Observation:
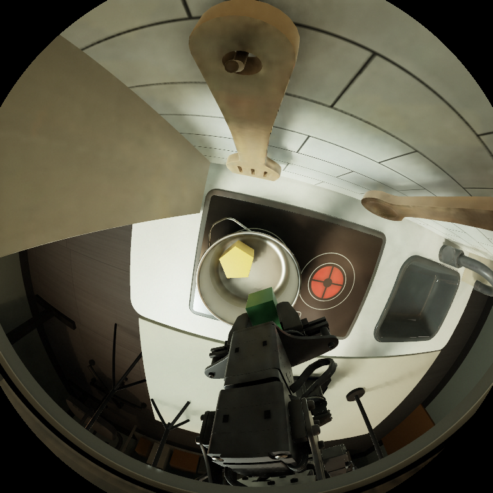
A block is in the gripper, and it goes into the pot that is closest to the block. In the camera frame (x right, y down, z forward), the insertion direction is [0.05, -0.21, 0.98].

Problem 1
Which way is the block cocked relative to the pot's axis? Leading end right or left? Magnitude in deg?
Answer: Right, 2°
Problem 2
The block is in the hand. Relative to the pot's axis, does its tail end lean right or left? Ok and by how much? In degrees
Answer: Left, 2°
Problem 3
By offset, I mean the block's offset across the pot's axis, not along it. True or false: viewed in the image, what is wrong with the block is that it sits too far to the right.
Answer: True
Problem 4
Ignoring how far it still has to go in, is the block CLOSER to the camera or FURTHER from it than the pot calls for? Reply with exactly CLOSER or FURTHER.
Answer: FURTHER
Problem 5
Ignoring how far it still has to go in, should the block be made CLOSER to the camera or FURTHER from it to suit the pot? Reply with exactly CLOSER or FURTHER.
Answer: CLOSER
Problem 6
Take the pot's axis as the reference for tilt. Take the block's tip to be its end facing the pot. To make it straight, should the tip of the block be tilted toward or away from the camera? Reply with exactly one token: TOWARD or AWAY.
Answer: TOWARD
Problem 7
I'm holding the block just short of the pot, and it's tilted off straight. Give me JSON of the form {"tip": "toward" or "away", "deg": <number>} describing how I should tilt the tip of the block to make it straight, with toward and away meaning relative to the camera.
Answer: {"tip": "toward", "deg": 5}
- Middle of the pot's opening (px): (248, 285)
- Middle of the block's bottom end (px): (266, 306)
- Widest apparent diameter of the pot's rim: 100 px
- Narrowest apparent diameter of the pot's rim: 92 px
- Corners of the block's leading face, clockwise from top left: (248, 294), (271, 286), (282, 317), (260, 323)
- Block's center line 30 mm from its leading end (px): (266, 319)
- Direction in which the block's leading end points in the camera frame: [0.09, -0.13, 0.99]
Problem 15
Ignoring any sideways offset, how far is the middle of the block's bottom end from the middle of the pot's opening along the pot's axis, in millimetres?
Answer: Can't tell exactly from this far: roughly 0 to 17 mm. A closer look would help.
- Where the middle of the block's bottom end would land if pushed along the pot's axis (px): (265, 300)
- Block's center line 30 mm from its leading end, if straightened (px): (267, 321)
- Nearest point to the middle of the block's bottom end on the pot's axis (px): (247, 290)
